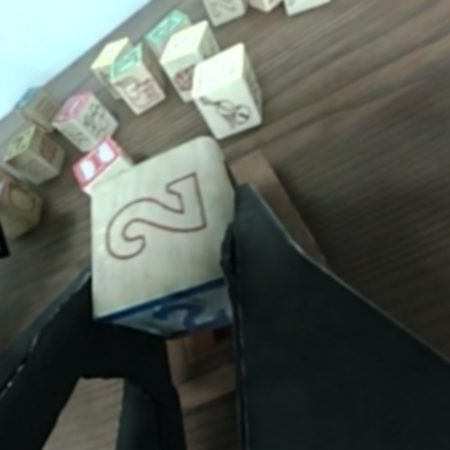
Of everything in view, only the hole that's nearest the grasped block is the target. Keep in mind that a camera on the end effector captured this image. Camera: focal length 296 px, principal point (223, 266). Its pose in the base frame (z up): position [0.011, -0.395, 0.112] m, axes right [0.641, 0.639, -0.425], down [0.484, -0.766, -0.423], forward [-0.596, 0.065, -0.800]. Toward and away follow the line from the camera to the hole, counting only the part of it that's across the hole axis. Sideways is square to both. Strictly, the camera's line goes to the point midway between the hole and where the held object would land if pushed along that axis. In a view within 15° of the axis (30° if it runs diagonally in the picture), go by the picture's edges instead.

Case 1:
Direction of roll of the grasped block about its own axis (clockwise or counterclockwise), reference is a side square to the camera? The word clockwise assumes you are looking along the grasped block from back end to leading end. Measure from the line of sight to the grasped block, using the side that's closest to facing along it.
Clockwise

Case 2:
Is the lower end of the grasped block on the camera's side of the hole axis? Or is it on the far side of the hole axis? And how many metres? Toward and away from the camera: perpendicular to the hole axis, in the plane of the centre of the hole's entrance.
0.0041 m to the camera's side

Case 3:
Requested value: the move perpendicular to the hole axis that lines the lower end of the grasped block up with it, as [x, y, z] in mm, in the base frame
[-4.1, 0.2, 0.0]

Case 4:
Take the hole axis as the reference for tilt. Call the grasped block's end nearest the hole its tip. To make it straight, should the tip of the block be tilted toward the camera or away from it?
The tip should be tilted 9° toward the camera.

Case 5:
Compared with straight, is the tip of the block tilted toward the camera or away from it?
The tip is tilted 9° away from the camera.

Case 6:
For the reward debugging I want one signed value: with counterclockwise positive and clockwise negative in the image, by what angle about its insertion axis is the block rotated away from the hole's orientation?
-8°

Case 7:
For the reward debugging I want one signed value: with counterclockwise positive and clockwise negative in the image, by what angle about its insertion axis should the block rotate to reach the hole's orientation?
8°

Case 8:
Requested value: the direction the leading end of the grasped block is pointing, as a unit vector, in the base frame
[-0.15, 0.00, -0.99]

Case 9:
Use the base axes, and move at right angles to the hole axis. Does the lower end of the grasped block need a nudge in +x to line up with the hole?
No

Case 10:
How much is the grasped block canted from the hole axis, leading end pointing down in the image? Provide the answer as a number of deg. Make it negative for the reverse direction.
0
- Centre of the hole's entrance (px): (225, 285)
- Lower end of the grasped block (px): (211, 273)
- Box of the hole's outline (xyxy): [176, 227, 289, 351]
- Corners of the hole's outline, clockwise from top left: (176, 268), (252, 227), (289, 307), (195, 351)
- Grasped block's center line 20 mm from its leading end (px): (177, 243)
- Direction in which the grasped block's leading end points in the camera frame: [0.33, 0.34, 0.88]
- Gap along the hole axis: 0.0153 m
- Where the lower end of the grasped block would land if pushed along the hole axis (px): (233, 293)
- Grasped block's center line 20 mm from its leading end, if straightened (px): (169, 236)
